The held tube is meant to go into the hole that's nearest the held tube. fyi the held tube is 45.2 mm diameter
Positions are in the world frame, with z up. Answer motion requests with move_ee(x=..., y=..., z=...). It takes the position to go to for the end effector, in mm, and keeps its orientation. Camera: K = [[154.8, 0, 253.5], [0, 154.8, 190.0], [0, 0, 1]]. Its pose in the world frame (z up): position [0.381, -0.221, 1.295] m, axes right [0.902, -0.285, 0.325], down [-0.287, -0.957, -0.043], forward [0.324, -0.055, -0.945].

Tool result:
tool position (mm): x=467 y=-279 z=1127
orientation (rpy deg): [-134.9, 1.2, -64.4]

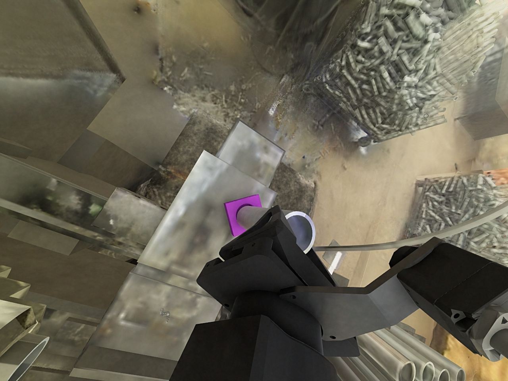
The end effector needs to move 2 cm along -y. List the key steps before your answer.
Now at x=467 y=-279 z=1127
Move by x=0 y=-20 z=0
x: 467 + 0 = 467
y: -279 - 20 = -299
z: 1127 + 0 = 1127
Answer: move_ee(x=467, y=-299, z=1127)
